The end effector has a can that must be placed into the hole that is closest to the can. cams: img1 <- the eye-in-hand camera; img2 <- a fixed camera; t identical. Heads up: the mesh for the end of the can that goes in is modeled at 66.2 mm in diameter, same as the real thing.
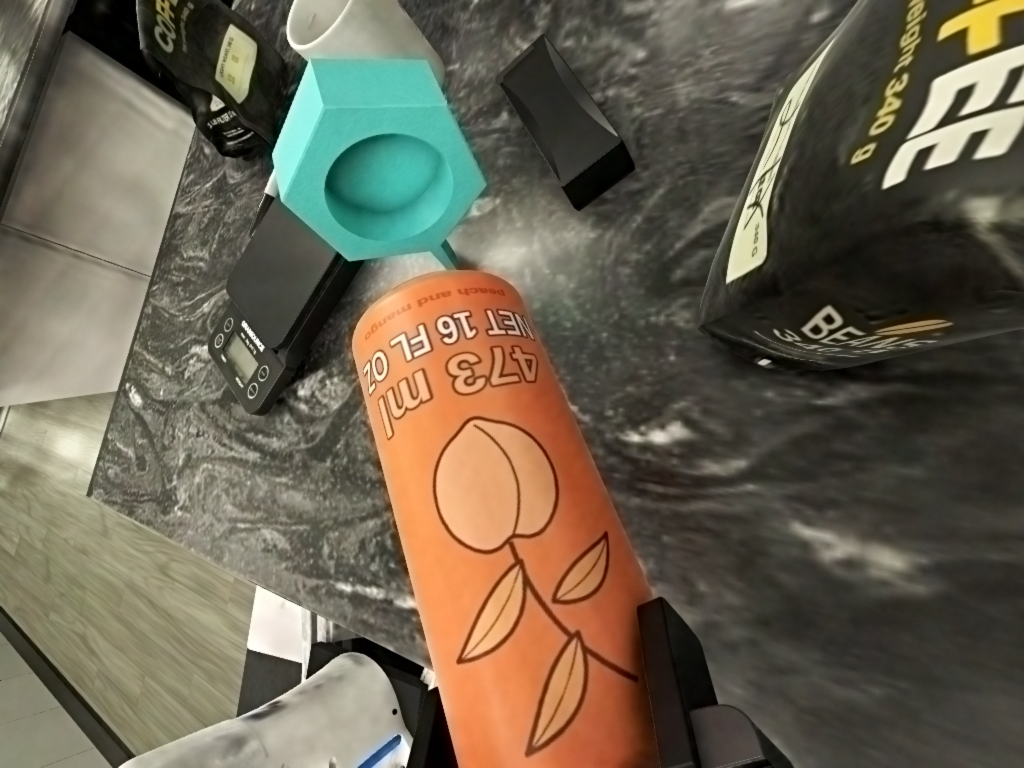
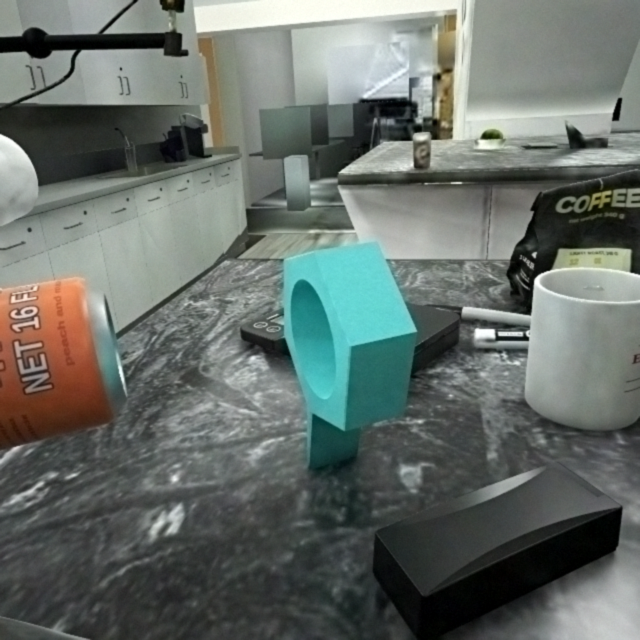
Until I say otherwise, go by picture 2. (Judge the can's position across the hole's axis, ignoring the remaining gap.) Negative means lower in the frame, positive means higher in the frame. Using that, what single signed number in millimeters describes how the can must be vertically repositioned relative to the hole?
-16 mm
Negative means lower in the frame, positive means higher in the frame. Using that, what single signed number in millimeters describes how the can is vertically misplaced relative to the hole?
+16 mm
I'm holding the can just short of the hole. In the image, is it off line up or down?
up
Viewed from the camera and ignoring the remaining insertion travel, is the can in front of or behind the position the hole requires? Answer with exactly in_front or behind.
in_front
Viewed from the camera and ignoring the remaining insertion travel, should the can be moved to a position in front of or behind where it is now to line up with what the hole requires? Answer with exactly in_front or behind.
behind
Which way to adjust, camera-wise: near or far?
Far.
